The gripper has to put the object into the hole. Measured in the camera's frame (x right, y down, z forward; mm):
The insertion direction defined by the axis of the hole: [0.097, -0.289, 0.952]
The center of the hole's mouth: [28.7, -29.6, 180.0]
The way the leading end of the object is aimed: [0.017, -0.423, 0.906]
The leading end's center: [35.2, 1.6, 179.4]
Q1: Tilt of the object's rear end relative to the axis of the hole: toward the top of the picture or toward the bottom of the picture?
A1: Down
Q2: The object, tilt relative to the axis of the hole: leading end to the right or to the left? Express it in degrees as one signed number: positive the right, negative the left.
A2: -4.6
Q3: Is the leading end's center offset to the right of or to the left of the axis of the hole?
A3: Right
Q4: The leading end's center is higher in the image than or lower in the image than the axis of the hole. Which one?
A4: Lower
